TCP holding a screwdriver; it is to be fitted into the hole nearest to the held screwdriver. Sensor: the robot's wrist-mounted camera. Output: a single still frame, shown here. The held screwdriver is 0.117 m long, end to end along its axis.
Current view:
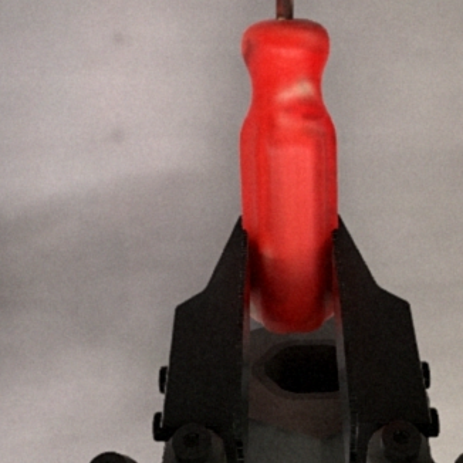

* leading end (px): (292,322)
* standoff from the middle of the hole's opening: 8.5 mm
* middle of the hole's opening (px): (312,367)
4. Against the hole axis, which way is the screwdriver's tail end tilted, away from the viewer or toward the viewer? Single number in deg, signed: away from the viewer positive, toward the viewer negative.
0.1
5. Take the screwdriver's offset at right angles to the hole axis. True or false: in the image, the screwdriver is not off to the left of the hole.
False
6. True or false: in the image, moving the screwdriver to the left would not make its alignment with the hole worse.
False
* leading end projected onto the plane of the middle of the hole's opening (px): (293,355)
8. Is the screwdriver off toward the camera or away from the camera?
away from the camera
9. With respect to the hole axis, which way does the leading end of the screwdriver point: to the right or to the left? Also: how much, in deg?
0.2° left
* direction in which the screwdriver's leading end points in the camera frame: [0.03, 0.96, 0.27]
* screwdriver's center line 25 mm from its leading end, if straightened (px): (289,218)
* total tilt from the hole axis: 0.2°
